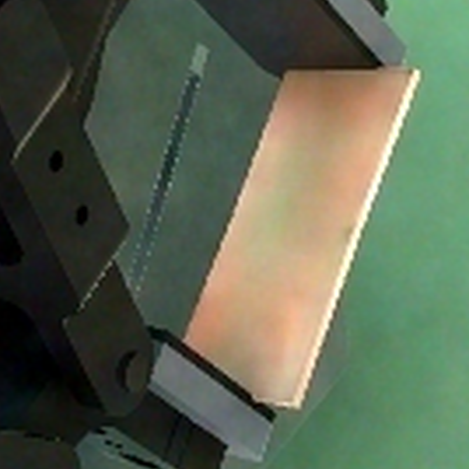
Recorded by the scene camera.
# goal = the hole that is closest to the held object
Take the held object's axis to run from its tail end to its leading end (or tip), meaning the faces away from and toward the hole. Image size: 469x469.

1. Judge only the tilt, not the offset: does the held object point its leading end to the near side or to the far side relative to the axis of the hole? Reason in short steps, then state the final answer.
If it were straight, the held object would be seen about 50° from end-on
It's seen about 43° from end-on
Its tail end leans 50 - 43 = 7° to the near side, so its leading end points to the far side
Answer: Far side
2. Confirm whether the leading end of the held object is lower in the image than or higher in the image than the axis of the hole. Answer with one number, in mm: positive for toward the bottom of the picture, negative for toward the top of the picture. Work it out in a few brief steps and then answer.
Leading end at (229, 224), hole at (151, 224)
Gap along the axis ≈ 19.0 mm
Pushed straight in, it lands at (132, 228)
Its miss has a component of 3.0 px toward the bottom of the picture
Scale that way ≈ 6.6 px/mm
Offset = 3.0 / 6.6 = 0.5 mm
Answer: 0.5
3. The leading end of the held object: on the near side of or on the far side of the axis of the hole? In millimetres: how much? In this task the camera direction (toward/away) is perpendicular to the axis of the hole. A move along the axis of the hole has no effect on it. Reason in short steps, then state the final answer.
Leading end at (229, 224), hole at (151, 224)
Gap along the axis ≈ 19.0 mm
Pushed straight in, it lands at (132, 228)
Its miss has a component of 18.8 px to the near side
Scale that way ≈ 4.46 px/mm
Offset = 18.8 / 4.46 = 4.2 mm
Answer: Near side, 4.2 mm
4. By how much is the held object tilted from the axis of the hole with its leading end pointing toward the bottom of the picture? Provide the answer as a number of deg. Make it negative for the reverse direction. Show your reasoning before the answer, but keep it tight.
Leading end at (229, 224)
20 mm back along its center line: (329, 227)
If it were straight, that would be at (340, 219)
The difference has a component of 7.7 px toward the bottom of the picture
At about 7.23 px/mm, that's 7.7 / 7.23 = 1.1 mm
Its tail end leans asin(1.1 / 20) = 3° that way, so its leading end points toward the top of the picture
Answer: -3
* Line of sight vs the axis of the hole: 48 degrees
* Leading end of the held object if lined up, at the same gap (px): (248, 220)
